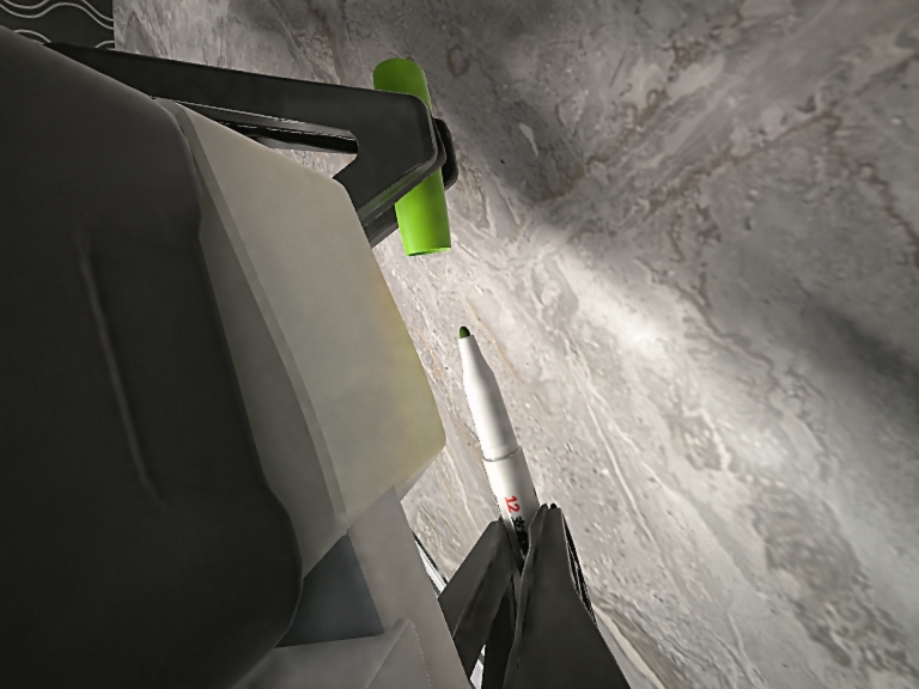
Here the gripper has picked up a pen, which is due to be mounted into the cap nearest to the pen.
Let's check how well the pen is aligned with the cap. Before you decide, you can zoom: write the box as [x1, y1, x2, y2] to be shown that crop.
[310, 200, 550, 440]
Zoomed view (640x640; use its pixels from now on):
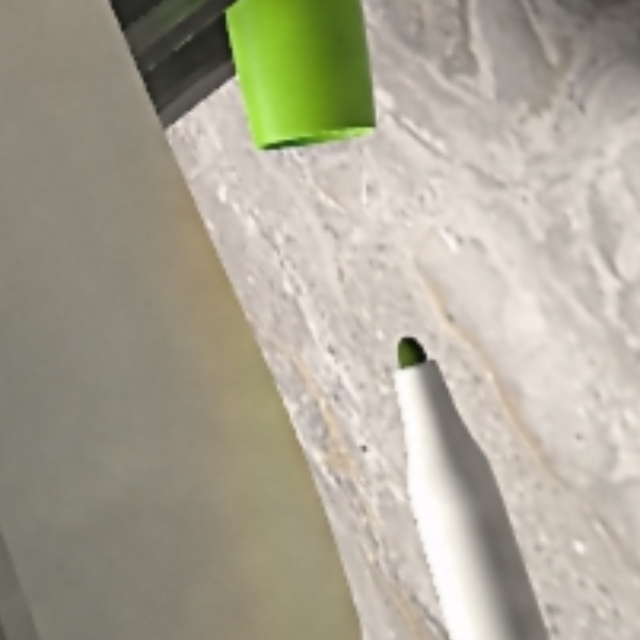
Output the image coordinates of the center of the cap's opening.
(316, 139)
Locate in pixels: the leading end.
(405, 336)
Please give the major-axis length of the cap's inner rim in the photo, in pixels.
107 px
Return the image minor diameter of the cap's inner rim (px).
9 px
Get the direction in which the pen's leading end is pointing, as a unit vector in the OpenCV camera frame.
[-0.30, -0.95, -0.08]
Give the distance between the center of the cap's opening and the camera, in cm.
12.6 cm
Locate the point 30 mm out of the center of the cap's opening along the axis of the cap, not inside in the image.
(373, 470)
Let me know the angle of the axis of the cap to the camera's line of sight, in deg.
85°
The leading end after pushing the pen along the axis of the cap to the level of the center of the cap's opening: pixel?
(370, 130)
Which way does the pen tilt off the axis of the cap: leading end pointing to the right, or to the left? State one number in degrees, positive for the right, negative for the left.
-8
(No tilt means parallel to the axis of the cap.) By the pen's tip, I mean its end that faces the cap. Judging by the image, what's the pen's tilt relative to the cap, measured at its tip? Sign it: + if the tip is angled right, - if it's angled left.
-8°
